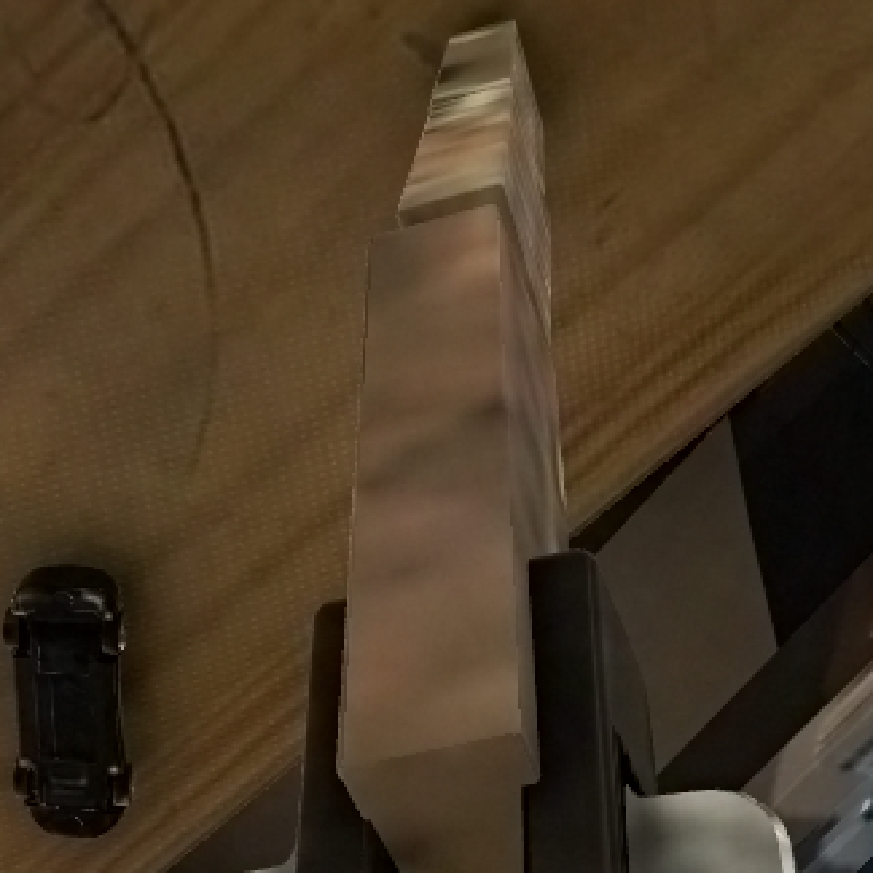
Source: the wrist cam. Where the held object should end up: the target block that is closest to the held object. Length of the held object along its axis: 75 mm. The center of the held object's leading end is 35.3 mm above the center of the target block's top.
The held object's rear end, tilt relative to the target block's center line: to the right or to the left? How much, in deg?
6 degrees right

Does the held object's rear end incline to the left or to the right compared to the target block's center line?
right

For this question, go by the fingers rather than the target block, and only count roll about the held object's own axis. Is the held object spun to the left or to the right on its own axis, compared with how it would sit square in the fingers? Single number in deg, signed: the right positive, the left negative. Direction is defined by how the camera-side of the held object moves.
0

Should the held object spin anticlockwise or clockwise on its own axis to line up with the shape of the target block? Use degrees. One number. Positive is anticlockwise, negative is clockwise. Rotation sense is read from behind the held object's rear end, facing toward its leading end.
-1

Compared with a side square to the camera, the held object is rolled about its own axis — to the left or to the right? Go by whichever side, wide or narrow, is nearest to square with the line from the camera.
left

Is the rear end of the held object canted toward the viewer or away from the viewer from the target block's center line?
away

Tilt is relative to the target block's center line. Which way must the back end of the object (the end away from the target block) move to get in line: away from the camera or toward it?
Toward it

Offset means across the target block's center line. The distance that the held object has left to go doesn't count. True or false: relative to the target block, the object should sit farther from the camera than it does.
True
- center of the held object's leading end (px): (464, 305)
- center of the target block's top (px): (473, 283)
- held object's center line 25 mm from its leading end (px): (467, 445)
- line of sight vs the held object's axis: 35 degrees
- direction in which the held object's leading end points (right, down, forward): [0.01, -0.63, 0.78]
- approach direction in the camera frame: [0.07, -0.37, 0.93]
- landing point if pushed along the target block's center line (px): (476, 223)
